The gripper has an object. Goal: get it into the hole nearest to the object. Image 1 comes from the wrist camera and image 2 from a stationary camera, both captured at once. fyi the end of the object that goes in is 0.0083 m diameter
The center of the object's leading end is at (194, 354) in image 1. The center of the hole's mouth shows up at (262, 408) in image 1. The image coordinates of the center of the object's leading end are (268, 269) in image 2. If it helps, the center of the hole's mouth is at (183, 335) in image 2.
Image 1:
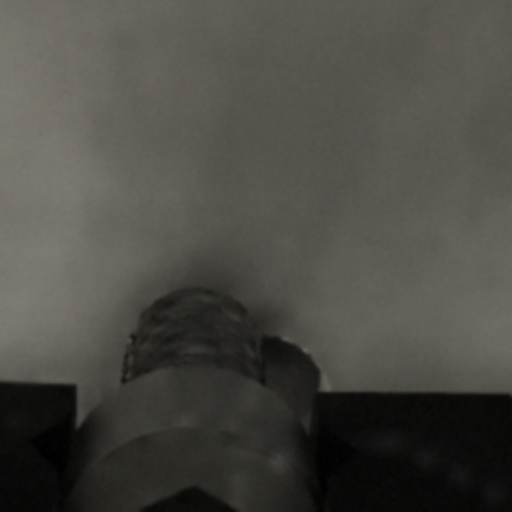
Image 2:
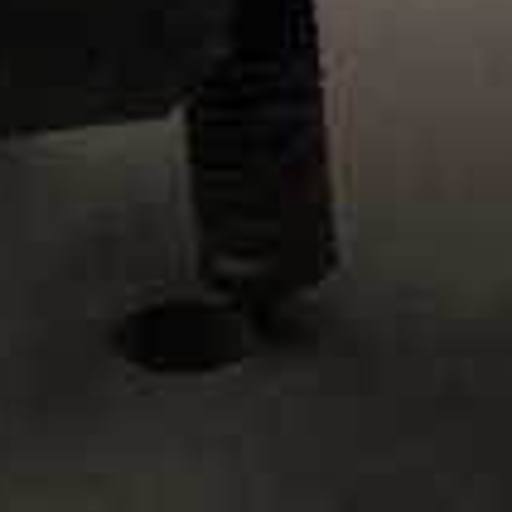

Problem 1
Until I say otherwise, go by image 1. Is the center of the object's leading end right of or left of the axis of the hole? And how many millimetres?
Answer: 4 mm left
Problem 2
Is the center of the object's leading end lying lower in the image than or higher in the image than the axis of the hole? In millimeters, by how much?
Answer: 4 mm higher
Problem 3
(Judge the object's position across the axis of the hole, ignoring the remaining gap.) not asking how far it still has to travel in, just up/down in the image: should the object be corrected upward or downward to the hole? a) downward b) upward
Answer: a
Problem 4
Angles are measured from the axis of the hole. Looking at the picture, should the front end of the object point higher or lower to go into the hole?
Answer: lower
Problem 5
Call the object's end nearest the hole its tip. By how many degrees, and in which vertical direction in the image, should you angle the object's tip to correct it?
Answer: 6° down
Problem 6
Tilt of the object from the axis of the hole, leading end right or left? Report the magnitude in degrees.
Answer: 0°
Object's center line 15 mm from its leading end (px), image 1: (191, 454)
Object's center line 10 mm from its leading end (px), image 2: (253, 114)
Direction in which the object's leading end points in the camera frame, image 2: [0.12, 0.90, 0.41]
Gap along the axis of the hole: 3 mm
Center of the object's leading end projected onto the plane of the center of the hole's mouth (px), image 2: (268, 313)
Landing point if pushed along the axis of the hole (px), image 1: (194, 343)
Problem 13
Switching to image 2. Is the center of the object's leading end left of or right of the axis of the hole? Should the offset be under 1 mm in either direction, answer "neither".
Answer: Right
